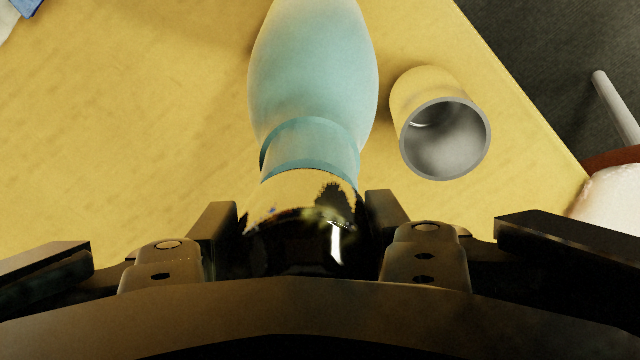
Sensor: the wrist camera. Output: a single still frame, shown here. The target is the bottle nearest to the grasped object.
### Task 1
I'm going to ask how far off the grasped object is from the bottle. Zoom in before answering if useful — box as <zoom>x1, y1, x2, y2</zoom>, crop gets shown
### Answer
<zoom>140, 80, 380, 320</zoom>
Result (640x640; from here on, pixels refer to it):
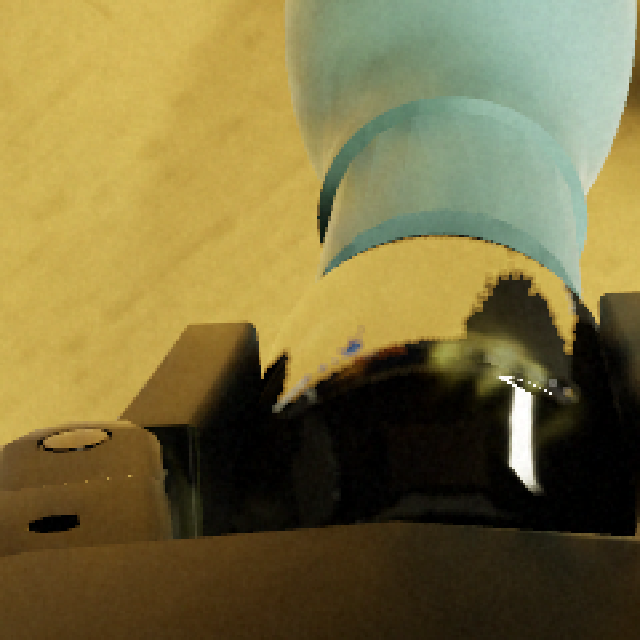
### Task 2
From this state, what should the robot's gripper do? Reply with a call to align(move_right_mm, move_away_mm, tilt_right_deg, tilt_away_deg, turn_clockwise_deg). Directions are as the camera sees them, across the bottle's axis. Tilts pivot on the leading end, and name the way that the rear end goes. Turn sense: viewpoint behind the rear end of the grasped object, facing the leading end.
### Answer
align(0.1, 0.2, 0, 9, 0)
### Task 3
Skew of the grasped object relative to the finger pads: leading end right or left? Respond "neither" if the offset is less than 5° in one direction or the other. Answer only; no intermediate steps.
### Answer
neither
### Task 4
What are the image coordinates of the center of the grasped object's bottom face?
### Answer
(441, 393)
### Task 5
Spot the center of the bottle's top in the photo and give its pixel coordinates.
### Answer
(445, 337)
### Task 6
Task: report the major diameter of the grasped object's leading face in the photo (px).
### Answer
338 px
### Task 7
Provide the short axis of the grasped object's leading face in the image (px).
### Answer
310 px
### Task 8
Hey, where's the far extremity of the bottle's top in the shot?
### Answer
(440, 455)
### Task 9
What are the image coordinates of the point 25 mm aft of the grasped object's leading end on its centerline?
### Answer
(434, 501)
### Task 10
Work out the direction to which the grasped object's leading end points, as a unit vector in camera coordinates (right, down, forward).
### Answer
[0.00, -0.31, 0.95]
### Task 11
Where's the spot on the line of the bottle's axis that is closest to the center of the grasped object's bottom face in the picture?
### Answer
(443, 395)
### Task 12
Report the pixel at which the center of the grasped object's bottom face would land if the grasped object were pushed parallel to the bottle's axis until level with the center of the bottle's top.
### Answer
(444, 335)
